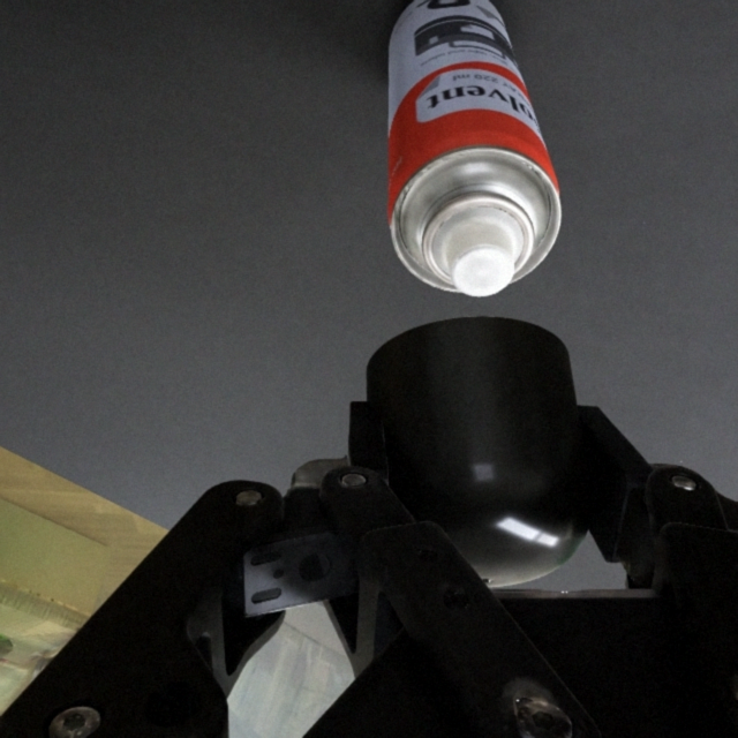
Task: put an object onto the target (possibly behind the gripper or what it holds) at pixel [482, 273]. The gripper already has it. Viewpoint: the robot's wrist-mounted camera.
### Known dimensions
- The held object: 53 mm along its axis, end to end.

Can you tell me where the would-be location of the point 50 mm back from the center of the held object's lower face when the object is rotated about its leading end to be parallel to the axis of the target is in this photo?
x=485, y=542

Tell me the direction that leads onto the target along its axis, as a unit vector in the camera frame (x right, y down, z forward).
[0.02, -0.71, 0.70]

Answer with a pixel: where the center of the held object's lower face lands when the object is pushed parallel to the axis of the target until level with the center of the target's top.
x=458, y=306

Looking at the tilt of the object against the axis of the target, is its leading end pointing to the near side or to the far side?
near side

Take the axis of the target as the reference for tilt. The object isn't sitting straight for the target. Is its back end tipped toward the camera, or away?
Away

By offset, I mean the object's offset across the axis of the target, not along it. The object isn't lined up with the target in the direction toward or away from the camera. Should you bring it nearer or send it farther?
Nearer

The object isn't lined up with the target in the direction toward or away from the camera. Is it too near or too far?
Too far

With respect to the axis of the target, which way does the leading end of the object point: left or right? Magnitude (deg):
right, 1°

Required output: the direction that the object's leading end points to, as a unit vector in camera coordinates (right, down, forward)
[-0.01, -0.87, 0.49]

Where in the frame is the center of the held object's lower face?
x=466, y=371

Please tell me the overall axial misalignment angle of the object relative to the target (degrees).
15°
